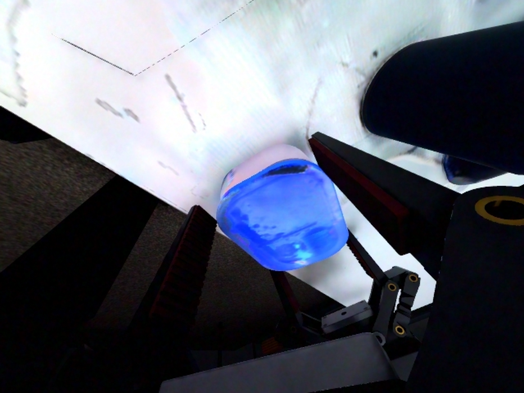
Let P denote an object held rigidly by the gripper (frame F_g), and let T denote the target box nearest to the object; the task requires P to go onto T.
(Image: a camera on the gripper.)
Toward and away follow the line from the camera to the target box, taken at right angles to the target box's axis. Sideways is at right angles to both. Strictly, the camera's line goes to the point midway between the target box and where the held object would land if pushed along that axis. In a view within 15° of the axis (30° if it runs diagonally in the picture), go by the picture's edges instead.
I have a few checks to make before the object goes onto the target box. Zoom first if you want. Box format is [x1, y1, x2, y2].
[210, 90, 460, 340]
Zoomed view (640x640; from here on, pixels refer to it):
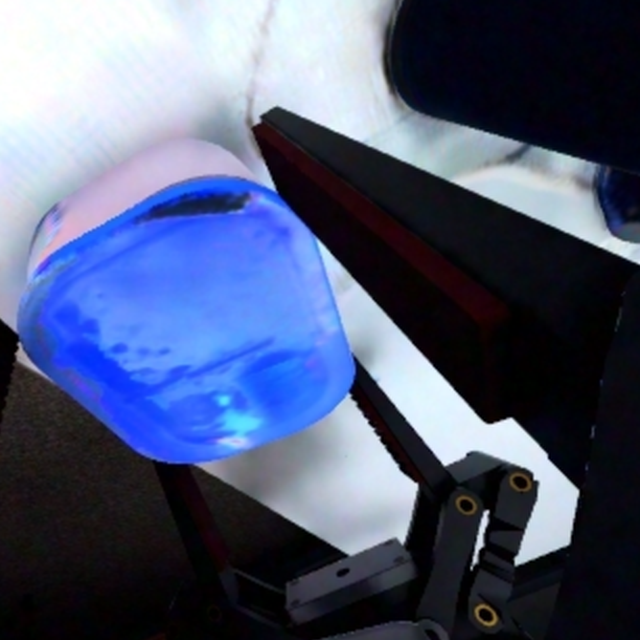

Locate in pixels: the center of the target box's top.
(199, 343)

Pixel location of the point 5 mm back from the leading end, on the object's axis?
(205, 365)

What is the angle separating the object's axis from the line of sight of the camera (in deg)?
51.7

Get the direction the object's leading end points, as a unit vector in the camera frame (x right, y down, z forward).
[-0.10, -0.61, 0.79]

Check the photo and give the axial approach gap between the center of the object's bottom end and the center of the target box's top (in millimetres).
6

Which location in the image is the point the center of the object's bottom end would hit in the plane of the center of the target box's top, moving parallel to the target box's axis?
(197, 344)

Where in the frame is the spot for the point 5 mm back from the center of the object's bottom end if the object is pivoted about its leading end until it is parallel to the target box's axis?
(206, 365)

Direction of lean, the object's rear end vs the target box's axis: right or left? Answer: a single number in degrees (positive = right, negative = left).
-5.3

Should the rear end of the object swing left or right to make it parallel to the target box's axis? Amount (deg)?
5.3 degrees right
